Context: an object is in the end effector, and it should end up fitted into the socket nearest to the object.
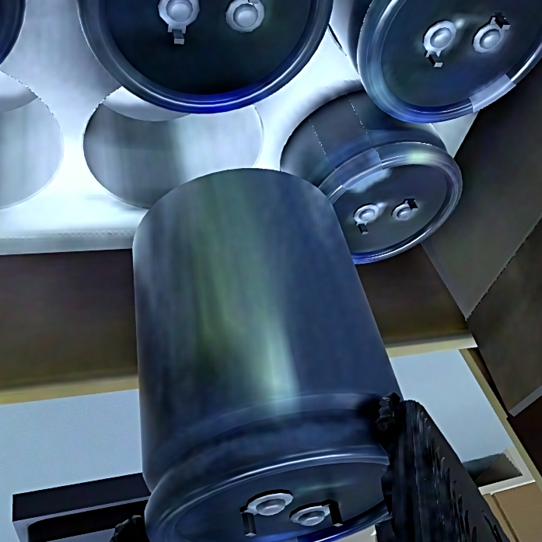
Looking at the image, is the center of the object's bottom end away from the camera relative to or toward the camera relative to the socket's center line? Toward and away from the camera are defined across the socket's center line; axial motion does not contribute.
Toward
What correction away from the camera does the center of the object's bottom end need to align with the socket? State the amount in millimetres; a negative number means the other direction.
3
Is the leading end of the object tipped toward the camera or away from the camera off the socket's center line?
Away
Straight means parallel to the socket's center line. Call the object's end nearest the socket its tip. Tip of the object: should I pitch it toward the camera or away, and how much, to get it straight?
Toward, 4.2°
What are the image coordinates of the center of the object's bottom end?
(237, 242)
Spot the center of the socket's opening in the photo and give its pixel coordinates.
(176, 149)
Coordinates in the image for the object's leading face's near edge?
(223, 165)
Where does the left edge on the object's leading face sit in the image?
(135, 262)
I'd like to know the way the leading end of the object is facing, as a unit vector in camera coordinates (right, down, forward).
[-0.21, -0.74, 0.64]
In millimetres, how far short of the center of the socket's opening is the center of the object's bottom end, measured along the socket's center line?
32 mm
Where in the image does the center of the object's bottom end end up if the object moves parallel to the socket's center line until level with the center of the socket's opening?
(208, 130)
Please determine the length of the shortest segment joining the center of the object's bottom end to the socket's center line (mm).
8 mm
